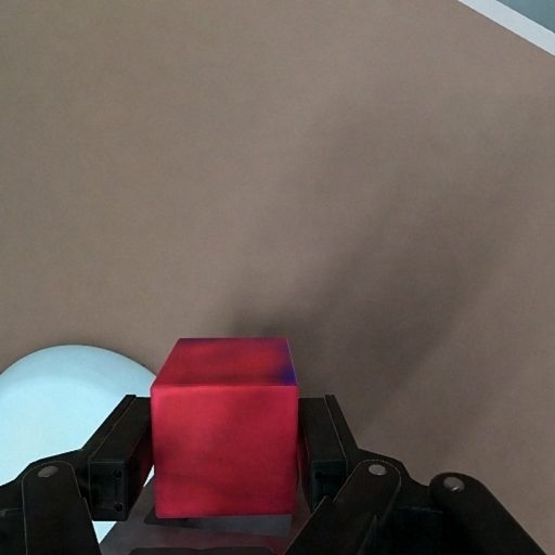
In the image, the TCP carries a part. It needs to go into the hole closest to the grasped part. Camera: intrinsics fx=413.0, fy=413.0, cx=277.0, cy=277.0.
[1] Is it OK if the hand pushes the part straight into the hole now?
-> No. Tilt the part's tail end 4° away from the viewer, pivoting on its leading end. Twist it 12° clockwise, as seen from its tail end. Then slide it straight in.

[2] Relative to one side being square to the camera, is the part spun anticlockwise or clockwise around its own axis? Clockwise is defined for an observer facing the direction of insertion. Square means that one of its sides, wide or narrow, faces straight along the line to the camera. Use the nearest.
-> clockwise
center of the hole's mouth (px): (233, 483)
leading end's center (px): (230, 472)
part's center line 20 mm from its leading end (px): (230, 427)
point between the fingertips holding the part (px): (232, 411)
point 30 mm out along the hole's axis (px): (230, 413)
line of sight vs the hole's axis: 58°
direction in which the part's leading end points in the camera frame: [-0.01, 0.98, 0.17]
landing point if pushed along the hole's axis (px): (230, 483)
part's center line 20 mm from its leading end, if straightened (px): (228, 425)
